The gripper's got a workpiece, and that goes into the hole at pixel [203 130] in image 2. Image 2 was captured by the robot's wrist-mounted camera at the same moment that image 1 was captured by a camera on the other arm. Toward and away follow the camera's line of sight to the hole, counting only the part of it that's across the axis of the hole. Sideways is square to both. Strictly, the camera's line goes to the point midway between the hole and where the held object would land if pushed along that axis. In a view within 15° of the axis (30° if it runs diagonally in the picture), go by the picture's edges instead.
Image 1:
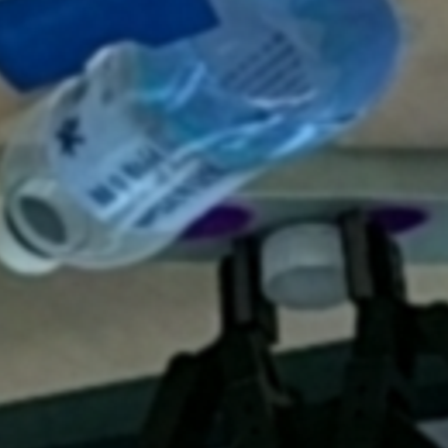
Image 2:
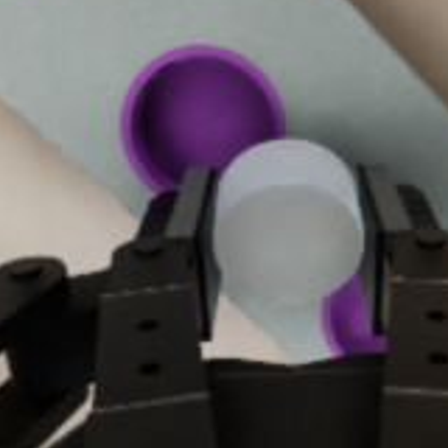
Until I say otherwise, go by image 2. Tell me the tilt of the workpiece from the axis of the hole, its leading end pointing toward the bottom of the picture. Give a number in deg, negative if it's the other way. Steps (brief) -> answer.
Leading end at (287, 202)
10 mm back along its center line: (288, 227)
If it were straight, that would be at (288, 212)
The difference has a component of 15.4 px toward the bottom of the picture
At about 4.75 px/mm, that's 15.4 / 4.75 = 3.2 mm
Its back end leans asin(3.2 / 10) = 19° that way, so its leading end points toward the top of the picture
So: -19
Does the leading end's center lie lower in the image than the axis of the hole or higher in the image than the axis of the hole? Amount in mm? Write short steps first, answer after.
Leading end at (287, 202), hole at (203, 130)
Gap along the axis ≈ 8.8 mm
Pushed straight in, it lands at (287, 194)
Its miss has a component of 65.0 px toward the bottom of the picture
Scale that way ≈ 4.4 px/mm
Offset = 65.0 / 4.4 = 14.8 mm
So: lower, 14.8 mm
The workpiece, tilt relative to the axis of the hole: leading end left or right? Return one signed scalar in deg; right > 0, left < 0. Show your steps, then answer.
Leading end at (287, 202)
10 mm back along its center line: (288, 227)
If it were straight, that would be at (288, 212)
The difference has a component of 0.3 px right
At about 4.87 px/mm, that's 0.3 / 4.87 = 0.1 mm
Its back end leans asin(0.1 / 10) = 1° that way, so its leading end points left
So: -1
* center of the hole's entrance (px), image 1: (373, 224)
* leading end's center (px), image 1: (308, 249)
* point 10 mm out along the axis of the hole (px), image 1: (378, 250)
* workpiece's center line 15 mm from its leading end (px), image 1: (310, 282)
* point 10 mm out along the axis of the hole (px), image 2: (198, 135)
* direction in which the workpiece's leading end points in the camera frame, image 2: [-0.04, -0.57, 0.82]
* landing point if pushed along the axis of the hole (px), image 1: (304, 226)
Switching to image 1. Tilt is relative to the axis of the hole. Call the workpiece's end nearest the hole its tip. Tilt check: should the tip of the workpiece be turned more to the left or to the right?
left
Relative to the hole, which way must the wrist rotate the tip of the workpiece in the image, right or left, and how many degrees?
Left, 5 degrees
